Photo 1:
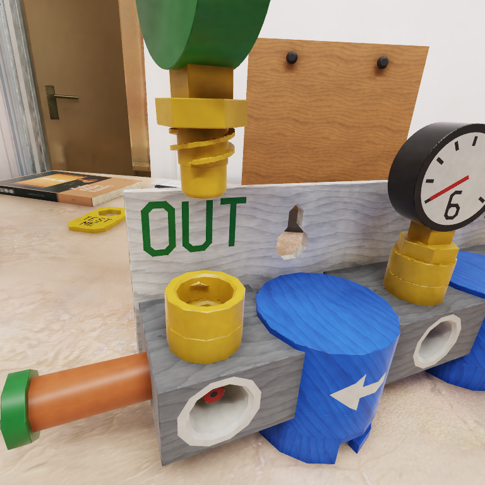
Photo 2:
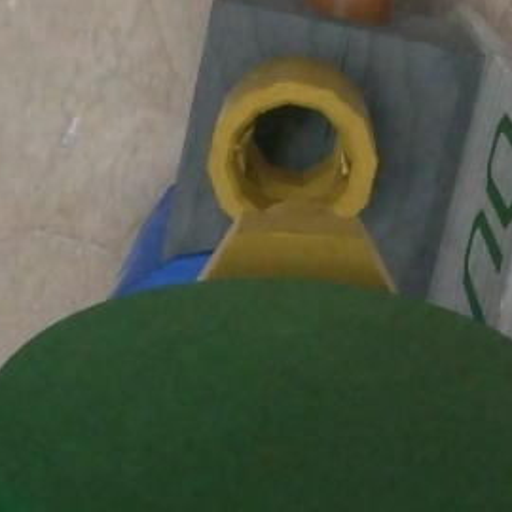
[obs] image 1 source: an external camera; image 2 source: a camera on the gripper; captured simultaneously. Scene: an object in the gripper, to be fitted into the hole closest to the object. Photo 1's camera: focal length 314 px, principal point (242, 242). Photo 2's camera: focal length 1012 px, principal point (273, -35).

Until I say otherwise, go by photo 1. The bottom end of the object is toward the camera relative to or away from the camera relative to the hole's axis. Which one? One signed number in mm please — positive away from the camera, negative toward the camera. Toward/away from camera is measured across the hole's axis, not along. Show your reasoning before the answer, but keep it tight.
Photo 1: leading end at (204, 193), hole at (205, 288)
Photo 2: leading end at (299, 247), hole at (291, 164)
Let g be the gap along the axis, d the offset away from photo 1's camera, and s the offset to the right in photo 1
s ≈ -0.8 mm
In photo 1 it looks 31.4 mm out along the axis: 0.86 g + 0.52 d = 31.4
In photo 2 it looks 2.3 mm across the axis (right is positive): 0.92 d - 0.4 s = 2.3
Solving: g = 35.2 mm, d = 2.2 mm
=> 2.2
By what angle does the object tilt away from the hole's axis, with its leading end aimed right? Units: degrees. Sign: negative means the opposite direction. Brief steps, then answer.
Leading end at (204, 193)
50 mm back along its center line: (199, 13)
If it were straight, that would be at (205, 14)
The difference has a component of 6.8 px left
At about 3.72 px/mm, that's 6.8 / 3.72 = 1.8 mm
Its tail end leans asin(1.8 / 50) = 2° that way, so its leading end points right
=> 2
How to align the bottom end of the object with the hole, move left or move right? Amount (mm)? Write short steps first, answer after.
Leading end at (204, 193), hole at (205, 288)
Gap along the axis ≈ 35.4 mm
Pushed straight in, it lands at (203, 285)
Its miss has a component of 2.2 px left
Scale that way ≈ 2.68 px/mm
Offset = 2.2 / 2.68 = 0.8 mm
=> Right, 0.8 mm
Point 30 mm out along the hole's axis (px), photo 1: (206, 211)
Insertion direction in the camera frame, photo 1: [-0.06, 0.92, 0.38]
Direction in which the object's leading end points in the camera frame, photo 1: [-0.02, 0.91, 0.41]
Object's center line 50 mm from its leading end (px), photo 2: (287, 443)
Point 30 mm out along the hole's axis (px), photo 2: (285, 230)
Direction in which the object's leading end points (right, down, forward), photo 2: [0.05, -0.08, 1.00]
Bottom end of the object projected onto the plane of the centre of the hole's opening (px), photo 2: (304, 166)
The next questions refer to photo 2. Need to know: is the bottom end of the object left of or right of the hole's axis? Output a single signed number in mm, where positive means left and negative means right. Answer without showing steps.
-2.3
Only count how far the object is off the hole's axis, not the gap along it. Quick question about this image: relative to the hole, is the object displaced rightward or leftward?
It's displaced rightward.
